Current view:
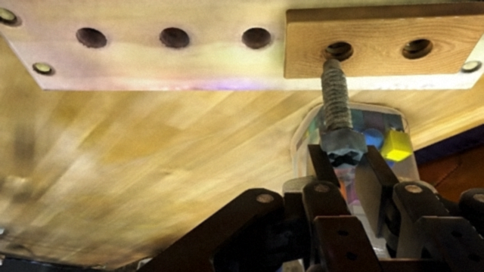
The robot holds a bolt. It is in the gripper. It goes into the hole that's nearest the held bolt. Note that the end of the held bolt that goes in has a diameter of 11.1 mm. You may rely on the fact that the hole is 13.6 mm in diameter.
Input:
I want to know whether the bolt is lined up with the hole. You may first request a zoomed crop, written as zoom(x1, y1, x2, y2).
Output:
zoom(270, 20, 410, 160)
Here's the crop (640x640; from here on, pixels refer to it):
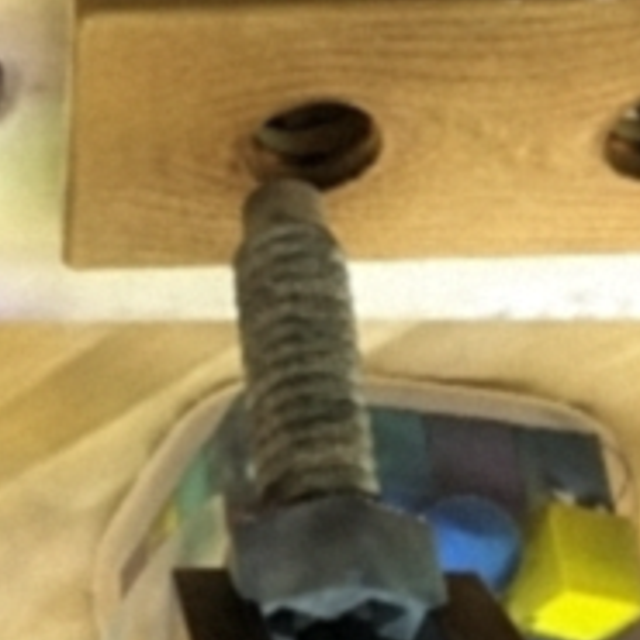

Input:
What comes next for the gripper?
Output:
Move the bolt 0.40 cm to the right and 0.22 cm toward the viewer. Then slide it straight in.

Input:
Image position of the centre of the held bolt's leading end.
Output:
(281, 202)

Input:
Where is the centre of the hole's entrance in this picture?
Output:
(313, 149)

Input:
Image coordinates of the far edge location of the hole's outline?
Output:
(319, 191)

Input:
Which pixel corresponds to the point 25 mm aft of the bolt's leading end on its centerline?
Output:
(304, 400)

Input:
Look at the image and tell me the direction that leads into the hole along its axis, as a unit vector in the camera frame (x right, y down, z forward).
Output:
[0.01, -0.87, 0.50]

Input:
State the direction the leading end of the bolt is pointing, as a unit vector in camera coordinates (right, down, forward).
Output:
[0.02, -0.86, 0.51]

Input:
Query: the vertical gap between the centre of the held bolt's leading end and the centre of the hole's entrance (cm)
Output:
0.44

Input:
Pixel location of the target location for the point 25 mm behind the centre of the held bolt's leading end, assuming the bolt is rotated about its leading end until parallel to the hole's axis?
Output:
(308, 402)

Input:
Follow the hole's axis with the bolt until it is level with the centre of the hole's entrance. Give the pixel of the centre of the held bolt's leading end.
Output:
(277, 170)
